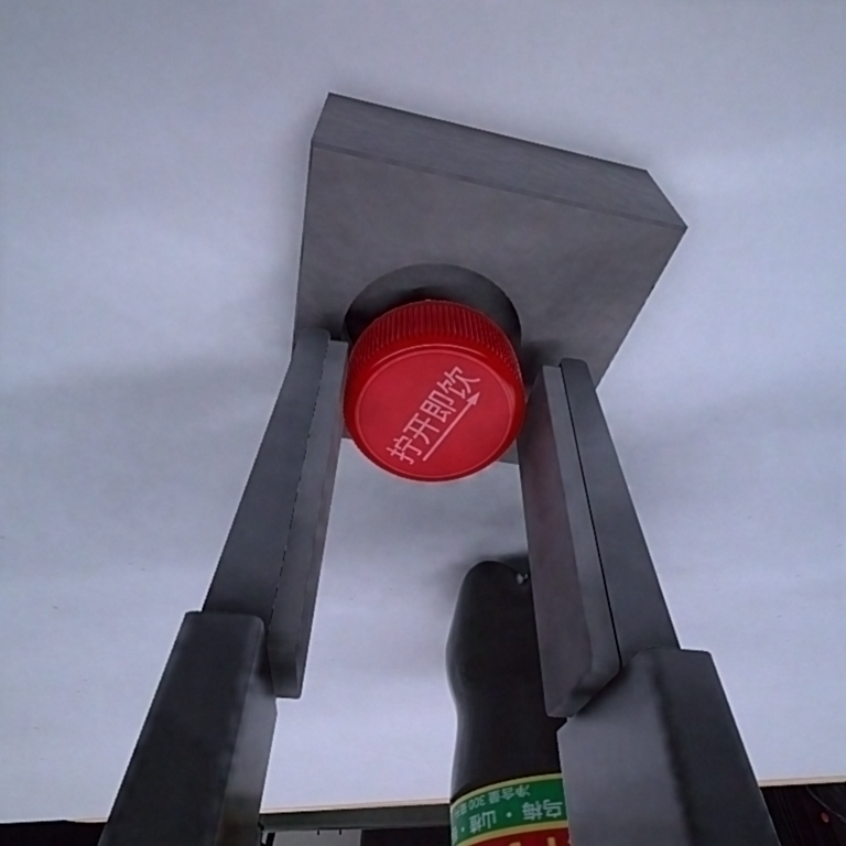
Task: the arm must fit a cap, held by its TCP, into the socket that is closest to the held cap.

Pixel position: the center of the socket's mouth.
[431, 344]
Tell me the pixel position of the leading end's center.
[432, 377]
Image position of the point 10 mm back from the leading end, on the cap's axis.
[433, 409]
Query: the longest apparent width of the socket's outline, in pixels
180 px
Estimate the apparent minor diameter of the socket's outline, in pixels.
147 px
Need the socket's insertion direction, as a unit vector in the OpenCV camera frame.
[-0.01, -0.69, 0.72]
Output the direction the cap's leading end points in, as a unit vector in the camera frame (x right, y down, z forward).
[-0.01, -0.58, 0.81]
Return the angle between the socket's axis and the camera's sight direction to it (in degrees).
36°
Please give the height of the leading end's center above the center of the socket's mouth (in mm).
3.9 mm
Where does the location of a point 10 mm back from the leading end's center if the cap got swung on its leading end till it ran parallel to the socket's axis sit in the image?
[433, 416]
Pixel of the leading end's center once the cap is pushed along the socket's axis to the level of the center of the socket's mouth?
[431, 364]
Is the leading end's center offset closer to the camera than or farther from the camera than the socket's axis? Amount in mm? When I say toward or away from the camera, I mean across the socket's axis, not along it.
farther, 4.4 mm
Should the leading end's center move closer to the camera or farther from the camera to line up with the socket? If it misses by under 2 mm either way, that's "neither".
closer
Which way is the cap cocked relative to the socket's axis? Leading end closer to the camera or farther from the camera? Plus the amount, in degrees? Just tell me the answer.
farther, 8°
